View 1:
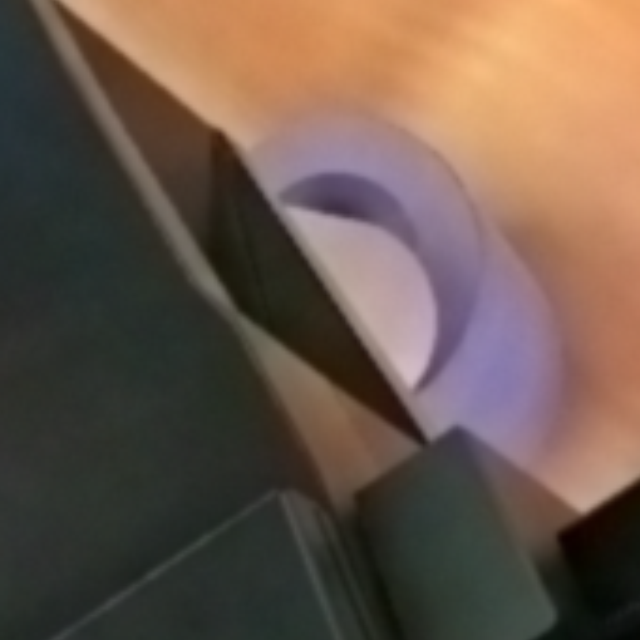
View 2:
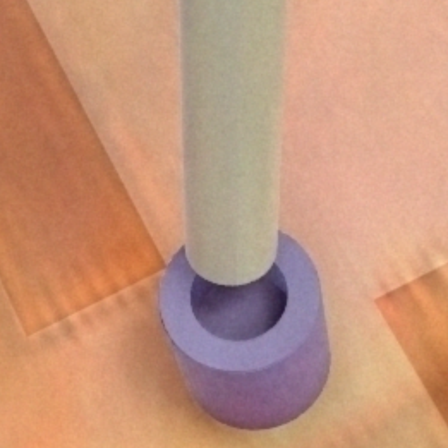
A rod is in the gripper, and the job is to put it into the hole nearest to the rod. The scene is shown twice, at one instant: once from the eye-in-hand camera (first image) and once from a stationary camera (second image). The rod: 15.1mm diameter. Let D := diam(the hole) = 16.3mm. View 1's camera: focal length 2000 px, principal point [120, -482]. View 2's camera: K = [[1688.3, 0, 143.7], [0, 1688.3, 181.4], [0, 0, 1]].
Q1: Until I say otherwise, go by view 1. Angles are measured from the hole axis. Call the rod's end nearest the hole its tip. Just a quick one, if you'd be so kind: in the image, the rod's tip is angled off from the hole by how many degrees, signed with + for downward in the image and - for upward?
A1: -14°

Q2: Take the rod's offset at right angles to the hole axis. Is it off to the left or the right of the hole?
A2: right

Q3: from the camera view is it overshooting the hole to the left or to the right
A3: to the right

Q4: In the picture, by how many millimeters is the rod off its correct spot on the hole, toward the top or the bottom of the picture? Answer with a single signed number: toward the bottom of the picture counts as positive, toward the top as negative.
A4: +5.9 mm

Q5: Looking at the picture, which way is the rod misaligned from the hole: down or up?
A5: Down
